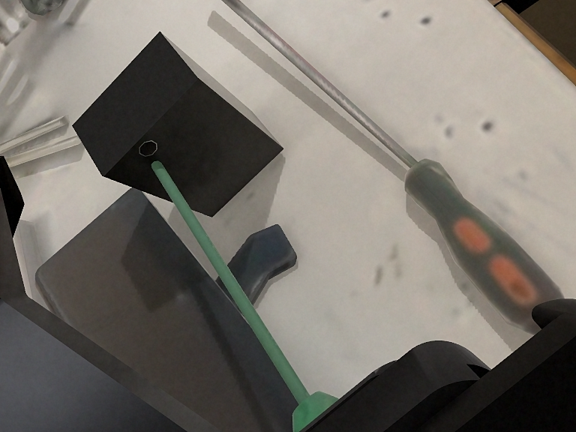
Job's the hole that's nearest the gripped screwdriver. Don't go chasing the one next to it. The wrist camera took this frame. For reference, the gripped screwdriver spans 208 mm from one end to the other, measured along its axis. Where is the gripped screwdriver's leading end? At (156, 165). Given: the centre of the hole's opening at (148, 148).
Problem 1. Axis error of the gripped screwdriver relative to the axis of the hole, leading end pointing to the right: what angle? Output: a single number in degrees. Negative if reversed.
1.3
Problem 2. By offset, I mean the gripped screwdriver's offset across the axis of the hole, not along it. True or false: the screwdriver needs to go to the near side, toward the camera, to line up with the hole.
True
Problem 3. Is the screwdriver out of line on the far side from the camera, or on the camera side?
On the far side from the camera, 10 mm.
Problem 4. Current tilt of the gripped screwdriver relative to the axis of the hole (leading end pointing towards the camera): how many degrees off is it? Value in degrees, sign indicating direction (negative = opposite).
-10.6
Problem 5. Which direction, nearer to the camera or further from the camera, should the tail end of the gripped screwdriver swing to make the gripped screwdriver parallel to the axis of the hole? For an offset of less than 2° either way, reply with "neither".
further
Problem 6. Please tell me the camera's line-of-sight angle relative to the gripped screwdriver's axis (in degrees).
41.5
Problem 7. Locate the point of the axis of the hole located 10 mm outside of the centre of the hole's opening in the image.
(159, 164)
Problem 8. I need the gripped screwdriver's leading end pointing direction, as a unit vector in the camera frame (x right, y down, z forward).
[-0.52, -0.64, 0.57]
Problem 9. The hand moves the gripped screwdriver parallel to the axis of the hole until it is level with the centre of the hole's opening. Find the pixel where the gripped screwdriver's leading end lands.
(154, 161)
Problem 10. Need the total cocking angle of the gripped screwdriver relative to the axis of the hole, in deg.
10.7
